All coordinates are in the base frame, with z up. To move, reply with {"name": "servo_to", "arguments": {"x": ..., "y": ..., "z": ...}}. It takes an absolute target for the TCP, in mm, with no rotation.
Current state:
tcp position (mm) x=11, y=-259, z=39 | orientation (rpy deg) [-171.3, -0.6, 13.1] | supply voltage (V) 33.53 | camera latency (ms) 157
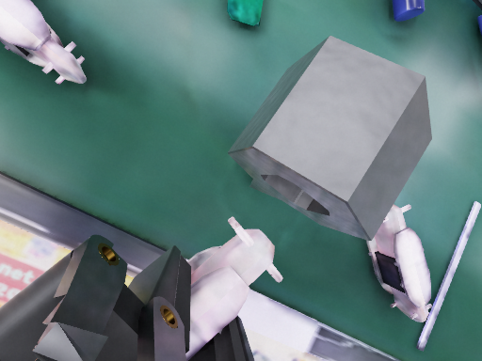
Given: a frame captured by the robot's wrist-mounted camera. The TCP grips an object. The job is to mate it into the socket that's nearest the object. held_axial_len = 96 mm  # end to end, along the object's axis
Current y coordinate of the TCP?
-259
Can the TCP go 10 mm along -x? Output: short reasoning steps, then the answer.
Now at x=11, y=-259, z=39
Move by x=-10, y=0, z=0
x: 11 - 10 = 1
y: -259 + 0 = -259
z: 39 + 0 = 39
Answer: {"name": "servo_to", "arguments": {"x": 1, "y": -259, "z": 39}}
